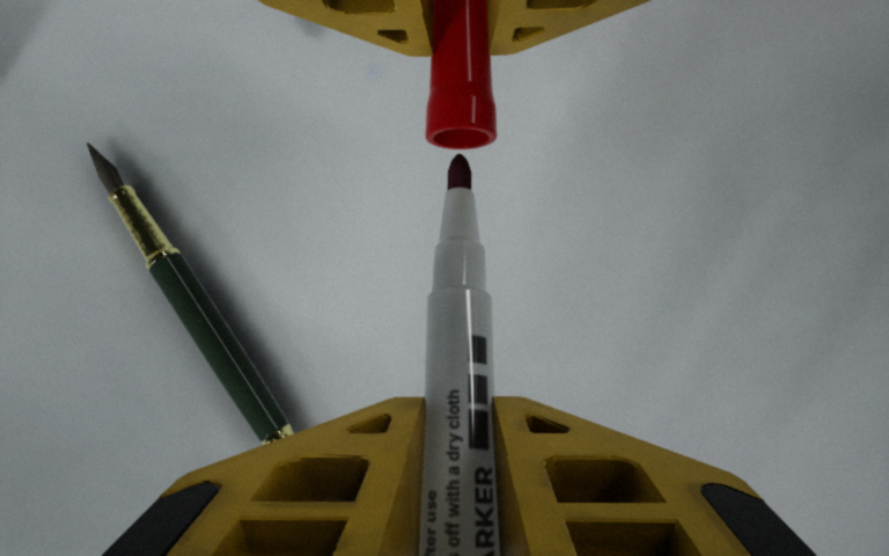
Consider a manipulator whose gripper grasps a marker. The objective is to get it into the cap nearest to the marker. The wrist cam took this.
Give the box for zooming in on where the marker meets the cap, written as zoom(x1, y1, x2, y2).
zoom(370, 120, 560, 310)
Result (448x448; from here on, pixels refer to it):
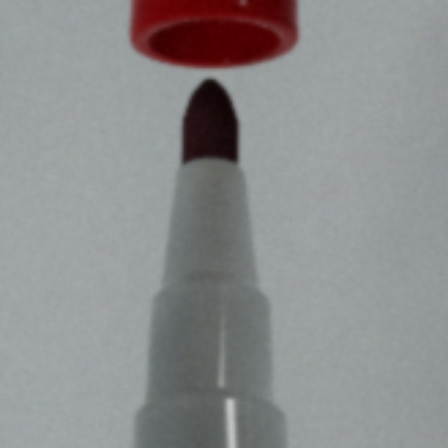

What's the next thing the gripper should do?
Swing the marker's tail end 16 degrees away from the viewer, pivoting on its leading end. Then push it straight in.

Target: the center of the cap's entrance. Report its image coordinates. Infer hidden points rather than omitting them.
[214, 43]

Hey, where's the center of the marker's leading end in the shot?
[210, 81]

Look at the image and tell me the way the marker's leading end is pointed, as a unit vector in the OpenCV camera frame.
[0.01, -0.93, 0.37]

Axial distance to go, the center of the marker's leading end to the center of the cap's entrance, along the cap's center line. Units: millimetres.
3.4 mm

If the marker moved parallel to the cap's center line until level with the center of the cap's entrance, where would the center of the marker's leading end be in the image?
[210, 41]

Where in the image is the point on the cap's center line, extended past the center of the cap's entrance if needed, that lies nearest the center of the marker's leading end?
[214, 83]

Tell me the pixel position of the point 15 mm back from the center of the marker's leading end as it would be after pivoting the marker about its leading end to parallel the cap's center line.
[209, 264]
